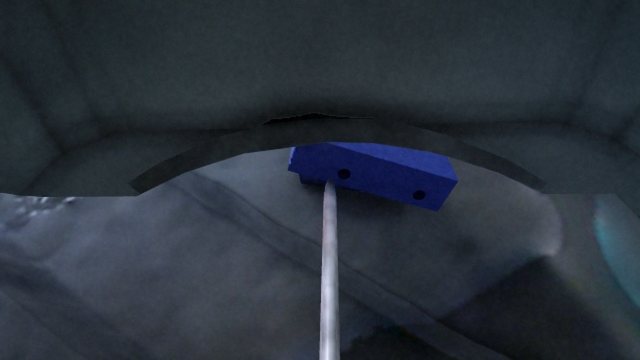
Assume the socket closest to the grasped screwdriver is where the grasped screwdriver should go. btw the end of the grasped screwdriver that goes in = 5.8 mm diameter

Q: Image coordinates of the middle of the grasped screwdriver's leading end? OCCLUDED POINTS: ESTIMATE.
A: x=330, y=178
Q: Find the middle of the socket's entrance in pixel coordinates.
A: x=344, y=174
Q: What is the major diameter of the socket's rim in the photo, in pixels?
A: 13 px
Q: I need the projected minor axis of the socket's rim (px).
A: 11 px
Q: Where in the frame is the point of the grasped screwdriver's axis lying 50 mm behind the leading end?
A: x=330, y=249
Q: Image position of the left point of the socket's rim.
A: x=337, y=174
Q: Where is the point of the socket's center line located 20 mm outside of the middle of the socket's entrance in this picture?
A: x=345, y=198
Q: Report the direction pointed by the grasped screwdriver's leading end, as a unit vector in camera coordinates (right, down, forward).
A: [0.02, -0.54, 0.84]
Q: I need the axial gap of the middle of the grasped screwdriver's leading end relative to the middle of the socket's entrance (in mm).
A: 7.5 mm
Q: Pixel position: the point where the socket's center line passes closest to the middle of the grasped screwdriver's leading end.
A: x=344, y=182
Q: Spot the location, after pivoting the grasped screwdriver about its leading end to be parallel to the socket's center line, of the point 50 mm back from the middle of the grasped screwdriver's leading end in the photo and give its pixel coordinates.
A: x=329, y=254
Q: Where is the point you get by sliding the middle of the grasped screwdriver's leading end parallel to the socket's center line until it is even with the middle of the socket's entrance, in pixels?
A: x=330, y=170
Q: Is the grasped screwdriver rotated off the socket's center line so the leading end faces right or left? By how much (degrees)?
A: left, 0.6°
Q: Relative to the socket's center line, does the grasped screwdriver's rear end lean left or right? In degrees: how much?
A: right, 0.6°
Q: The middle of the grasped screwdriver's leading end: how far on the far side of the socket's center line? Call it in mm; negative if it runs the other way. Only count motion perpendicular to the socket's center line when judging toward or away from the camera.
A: -2.6
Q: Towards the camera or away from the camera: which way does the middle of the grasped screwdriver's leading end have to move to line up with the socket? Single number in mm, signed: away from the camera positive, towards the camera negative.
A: +2.6
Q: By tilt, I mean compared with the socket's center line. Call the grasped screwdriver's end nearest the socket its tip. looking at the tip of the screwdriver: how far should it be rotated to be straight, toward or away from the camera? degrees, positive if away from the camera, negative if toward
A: -3.6°
